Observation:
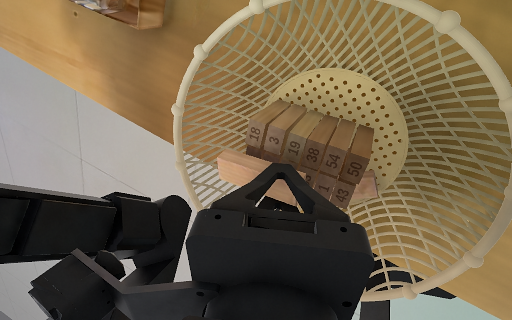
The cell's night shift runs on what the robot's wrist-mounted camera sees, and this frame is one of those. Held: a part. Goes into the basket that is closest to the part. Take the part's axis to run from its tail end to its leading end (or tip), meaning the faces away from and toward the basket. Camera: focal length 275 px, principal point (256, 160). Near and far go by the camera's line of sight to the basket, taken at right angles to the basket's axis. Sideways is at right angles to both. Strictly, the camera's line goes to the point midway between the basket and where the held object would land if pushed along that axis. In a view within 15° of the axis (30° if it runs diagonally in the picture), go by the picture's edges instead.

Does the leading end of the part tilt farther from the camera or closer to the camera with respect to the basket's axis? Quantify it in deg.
10.4° closer
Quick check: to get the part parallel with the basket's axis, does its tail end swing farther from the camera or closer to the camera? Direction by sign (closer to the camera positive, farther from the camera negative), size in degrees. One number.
10.4
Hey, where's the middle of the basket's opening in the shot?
(307, 177)
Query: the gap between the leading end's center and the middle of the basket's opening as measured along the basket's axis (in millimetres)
6.3
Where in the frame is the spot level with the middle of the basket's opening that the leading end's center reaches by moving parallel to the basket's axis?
(266, 167)
